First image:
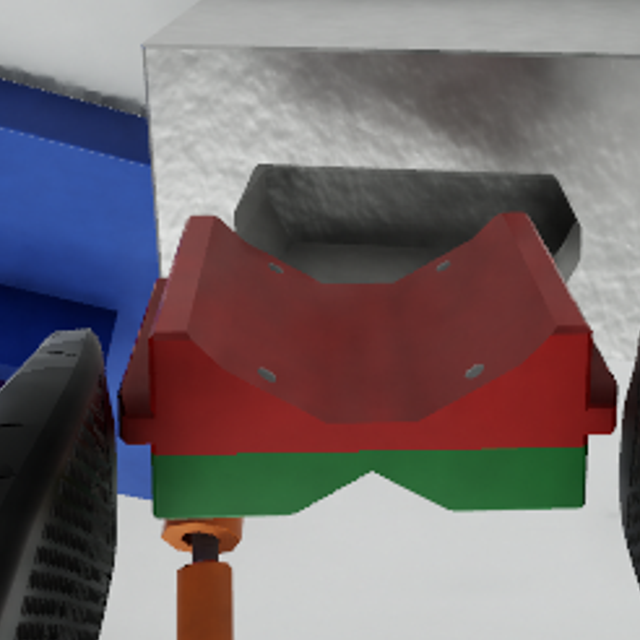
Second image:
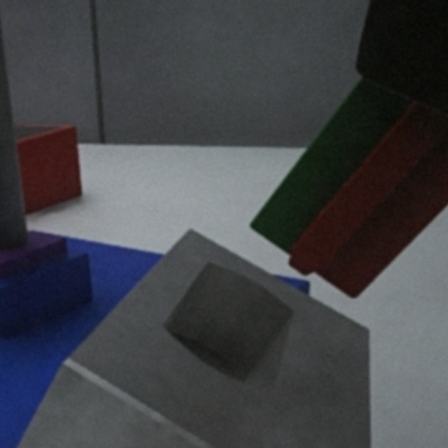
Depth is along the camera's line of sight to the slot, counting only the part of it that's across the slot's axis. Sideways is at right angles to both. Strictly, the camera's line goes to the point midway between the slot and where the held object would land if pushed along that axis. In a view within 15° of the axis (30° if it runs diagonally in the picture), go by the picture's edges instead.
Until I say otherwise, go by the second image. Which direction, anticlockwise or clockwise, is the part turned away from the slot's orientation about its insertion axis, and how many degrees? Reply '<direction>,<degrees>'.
clockwise,1.8
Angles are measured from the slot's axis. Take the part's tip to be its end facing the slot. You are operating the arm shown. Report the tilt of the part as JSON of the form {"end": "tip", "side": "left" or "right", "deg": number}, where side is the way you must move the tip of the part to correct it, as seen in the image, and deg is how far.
{"end": "tip", "side": "right", "deg": 5.6}
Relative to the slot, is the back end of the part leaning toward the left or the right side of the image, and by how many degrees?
Toward the right side, 5.6 degrees
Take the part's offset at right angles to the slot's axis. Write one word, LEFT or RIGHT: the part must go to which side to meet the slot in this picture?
LEFT
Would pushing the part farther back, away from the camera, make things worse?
Yes
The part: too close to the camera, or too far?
Too far
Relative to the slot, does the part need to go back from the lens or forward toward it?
Forward toward the lens, 2.4 mm.
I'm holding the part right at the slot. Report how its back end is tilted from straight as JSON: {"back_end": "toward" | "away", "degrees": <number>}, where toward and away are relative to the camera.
{"back_end": "toward", "degrees": 12.7}
